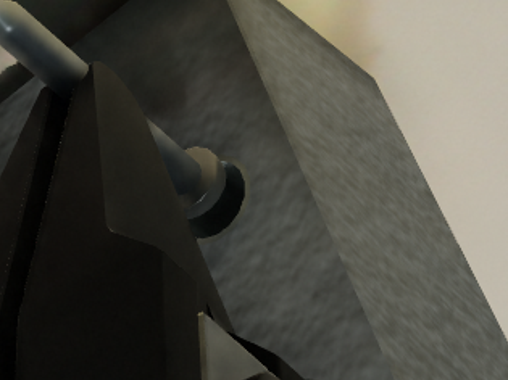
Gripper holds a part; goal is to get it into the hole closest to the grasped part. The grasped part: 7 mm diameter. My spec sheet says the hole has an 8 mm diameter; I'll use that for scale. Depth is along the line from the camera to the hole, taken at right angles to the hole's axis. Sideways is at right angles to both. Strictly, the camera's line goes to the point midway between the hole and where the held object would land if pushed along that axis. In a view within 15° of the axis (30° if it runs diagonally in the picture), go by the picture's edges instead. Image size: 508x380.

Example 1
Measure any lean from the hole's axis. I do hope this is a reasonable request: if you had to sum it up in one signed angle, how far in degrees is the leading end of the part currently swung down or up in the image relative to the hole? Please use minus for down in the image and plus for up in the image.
-6.2°
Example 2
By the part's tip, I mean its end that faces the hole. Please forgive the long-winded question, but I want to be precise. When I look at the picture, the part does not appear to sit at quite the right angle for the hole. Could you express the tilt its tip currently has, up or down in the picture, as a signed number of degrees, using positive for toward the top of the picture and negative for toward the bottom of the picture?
-6.2°
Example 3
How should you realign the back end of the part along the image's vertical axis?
Tilt it down
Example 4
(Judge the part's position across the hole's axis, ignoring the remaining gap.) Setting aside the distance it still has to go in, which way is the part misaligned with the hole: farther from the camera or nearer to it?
Nearer
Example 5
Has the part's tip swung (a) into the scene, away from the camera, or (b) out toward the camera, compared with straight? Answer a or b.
b
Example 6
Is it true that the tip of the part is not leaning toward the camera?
No
